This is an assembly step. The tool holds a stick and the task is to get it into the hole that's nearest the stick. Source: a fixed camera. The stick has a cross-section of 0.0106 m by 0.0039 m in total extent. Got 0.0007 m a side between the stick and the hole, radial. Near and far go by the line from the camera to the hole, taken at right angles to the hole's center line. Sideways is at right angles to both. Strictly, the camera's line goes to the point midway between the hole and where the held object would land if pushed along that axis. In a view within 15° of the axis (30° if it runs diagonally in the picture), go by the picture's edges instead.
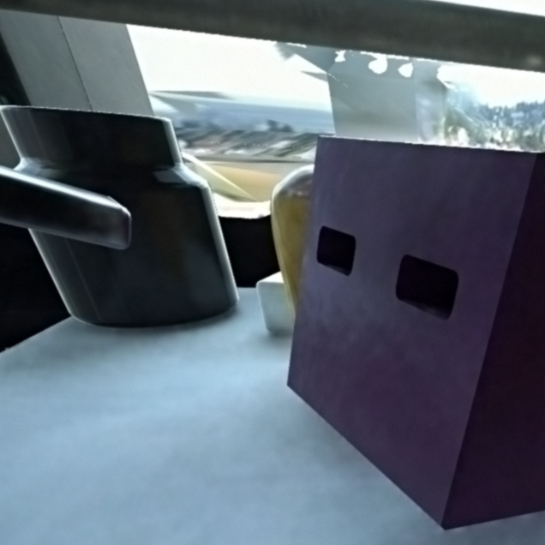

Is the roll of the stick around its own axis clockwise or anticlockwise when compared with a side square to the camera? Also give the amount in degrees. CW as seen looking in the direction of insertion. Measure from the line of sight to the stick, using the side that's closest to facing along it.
5.1 degrees clockwise
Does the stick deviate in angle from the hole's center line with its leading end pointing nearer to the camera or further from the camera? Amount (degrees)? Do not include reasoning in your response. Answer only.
0.3 degrees further
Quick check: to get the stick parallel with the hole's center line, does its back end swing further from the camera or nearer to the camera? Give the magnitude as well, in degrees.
0.3 degrees further
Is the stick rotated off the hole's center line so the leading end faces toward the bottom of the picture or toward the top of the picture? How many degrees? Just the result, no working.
1.4 degrees down
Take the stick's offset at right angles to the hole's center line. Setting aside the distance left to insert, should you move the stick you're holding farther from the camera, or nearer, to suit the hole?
Farther
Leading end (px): [125, 224]
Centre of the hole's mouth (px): [335, 250]
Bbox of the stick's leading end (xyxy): [115, 198, 135, 253]
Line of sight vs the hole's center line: 66.2 degrees
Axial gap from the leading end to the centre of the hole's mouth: 24 mm
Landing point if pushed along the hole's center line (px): [353, 279]
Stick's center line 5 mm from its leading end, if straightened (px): [54, 207]
